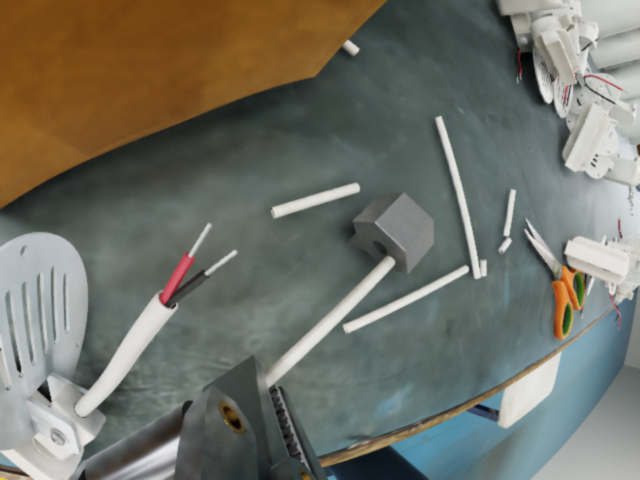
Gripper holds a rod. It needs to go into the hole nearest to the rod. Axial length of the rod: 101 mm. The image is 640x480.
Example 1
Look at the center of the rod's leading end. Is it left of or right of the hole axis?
right

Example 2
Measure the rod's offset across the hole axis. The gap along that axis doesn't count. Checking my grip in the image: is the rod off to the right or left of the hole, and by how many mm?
Right, 7 mm

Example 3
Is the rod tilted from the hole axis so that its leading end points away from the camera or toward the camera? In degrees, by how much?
away, 11 degrees
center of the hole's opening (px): (380, 247)
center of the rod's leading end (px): (390, 260)
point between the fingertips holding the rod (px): (246, 396)
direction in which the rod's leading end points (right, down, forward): [0.69, -0.56, 0.46]
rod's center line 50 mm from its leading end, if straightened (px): (310, 343)
